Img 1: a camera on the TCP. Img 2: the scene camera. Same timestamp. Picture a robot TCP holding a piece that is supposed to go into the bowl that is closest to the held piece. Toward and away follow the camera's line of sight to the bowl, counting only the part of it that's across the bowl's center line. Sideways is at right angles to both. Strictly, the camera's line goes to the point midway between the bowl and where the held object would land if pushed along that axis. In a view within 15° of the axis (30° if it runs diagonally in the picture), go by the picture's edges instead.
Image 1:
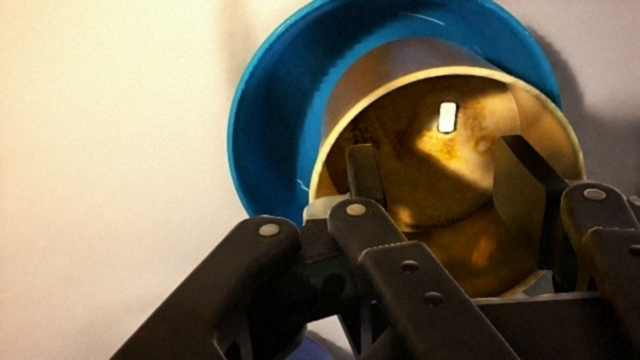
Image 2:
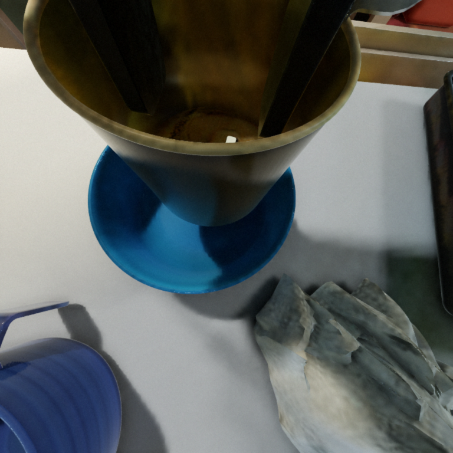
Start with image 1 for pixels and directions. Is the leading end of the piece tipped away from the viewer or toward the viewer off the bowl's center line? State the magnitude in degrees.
2° away
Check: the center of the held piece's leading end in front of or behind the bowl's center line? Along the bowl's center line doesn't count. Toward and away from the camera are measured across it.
in front
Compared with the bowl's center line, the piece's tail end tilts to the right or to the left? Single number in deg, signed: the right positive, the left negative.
1
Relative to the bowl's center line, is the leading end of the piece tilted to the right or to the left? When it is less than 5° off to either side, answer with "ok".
ok
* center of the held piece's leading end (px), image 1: (414, 132)
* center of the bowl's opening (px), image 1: (393, 152)
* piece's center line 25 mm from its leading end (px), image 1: (426, 160)
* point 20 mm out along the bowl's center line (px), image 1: (400, 177)
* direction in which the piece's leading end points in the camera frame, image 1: [0.00, -0.42, 0.91]
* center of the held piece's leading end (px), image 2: (211, 172)
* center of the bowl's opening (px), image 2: (197, 184)
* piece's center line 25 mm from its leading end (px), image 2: (210, 135)
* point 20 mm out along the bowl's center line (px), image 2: (192, 161)
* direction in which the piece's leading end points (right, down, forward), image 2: [-0.08, 0.26, 0.96]
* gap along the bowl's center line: 2.1 mm
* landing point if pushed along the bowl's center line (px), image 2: (211, 174)
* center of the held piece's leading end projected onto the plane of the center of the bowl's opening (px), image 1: (414, 130)
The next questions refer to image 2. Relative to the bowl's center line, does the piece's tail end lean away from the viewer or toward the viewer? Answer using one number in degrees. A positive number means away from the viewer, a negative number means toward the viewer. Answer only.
2
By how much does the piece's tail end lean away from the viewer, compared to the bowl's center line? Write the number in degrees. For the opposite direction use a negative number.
2
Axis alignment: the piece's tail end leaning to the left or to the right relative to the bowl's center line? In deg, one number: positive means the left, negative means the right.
-1
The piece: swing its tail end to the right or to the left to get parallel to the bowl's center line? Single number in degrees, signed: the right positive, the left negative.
-1
